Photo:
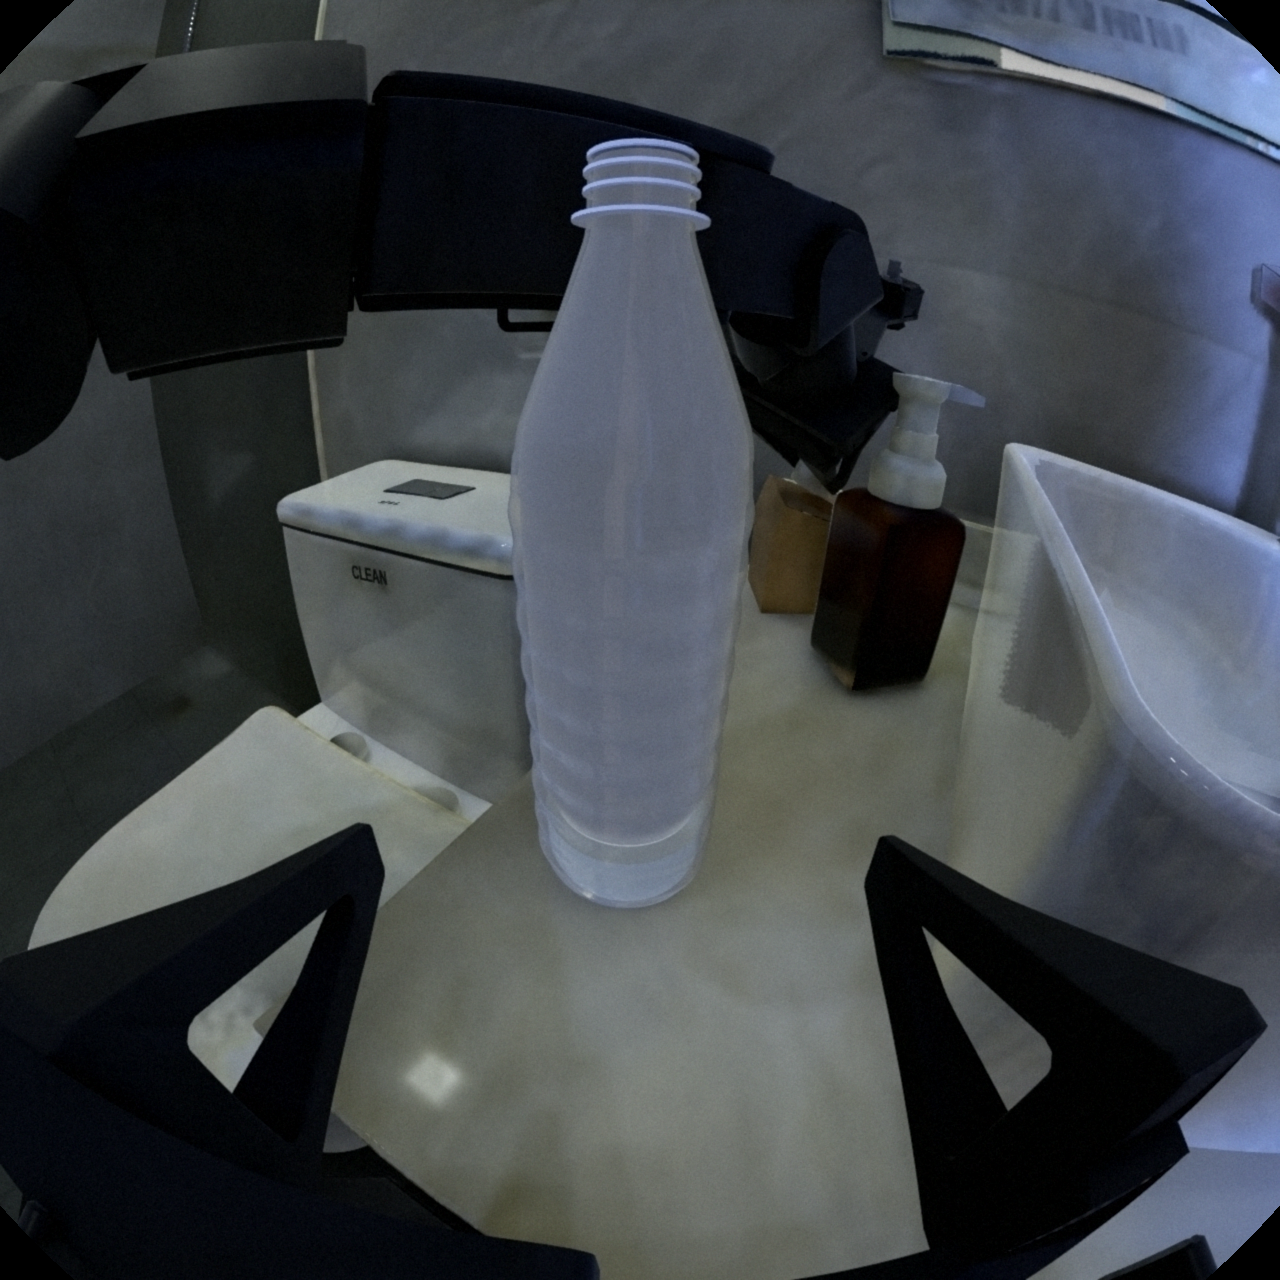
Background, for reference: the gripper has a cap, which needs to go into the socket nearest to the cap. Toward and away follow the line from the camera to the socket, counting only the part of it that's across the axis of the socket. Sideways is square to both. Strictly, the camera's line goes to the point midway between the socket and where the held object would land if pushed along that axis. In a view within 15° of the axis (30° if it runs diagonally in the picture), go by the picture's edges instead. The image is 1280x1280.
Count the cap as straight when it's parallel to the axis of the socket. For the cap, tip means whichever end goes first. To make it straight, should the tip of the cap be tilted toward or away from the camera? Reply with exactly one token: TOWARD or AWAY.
AWAY
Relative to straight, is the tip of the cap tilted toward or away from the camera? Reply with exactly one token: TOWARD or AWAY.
TOWARD
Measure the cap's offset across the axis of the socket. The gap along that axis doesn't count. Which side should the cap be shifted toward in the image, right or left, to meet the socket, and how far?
Right, 12.8 mm
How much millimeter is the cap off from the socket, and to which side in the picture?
12.8 mm to the left
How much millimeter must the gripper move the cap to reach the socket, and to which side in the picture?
12.8 mm to the right
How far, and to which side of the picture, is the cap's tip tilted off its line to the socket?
3° to the left
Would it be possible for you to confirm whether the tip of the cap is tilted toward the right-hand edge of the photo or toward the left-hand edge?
It is tilted toward the left-hand edge.
